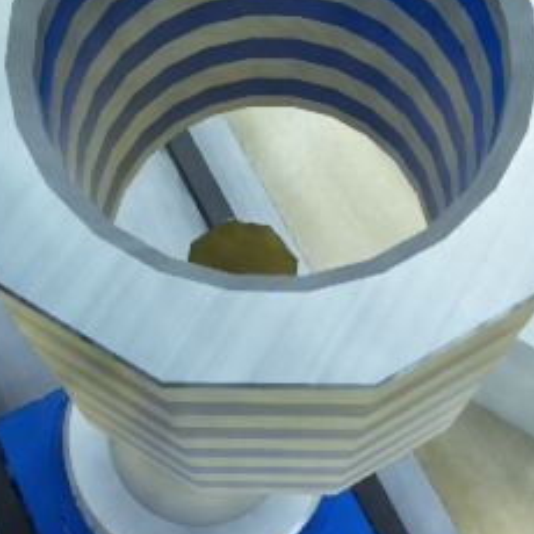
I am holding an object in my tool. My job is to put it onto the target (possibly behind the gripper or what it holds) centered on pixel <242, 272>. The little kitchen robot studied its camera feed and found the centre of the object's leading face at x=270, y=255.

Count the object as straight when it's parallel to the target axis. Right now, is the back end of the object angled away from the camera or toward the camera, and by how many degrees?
Toward the camera, 3 degrees
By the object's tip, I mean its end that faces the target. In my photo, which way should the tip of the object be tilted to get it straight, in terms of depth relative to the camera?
Toward the camera
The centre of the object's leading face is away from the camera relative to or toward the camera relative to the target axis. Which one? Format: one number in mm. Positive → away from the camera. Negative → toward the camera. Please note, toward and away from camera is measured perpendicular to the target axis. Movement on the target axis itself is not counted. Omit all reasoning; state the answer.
1.0
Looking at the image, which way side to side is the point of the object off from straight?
Right
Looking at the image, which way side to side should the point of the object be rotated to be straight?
Left
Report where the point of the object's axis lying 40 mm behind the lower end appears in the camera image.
x=272, y=65
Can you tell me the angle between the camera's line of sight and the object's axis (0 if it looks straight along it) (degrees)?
19 degrees
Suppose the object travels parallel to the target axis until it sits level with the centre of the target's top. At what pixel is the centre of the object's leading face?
x=265, y=270
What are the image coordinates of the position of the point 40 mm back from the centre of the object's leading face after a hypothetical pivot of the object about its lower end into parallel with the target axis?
x=333, y=55
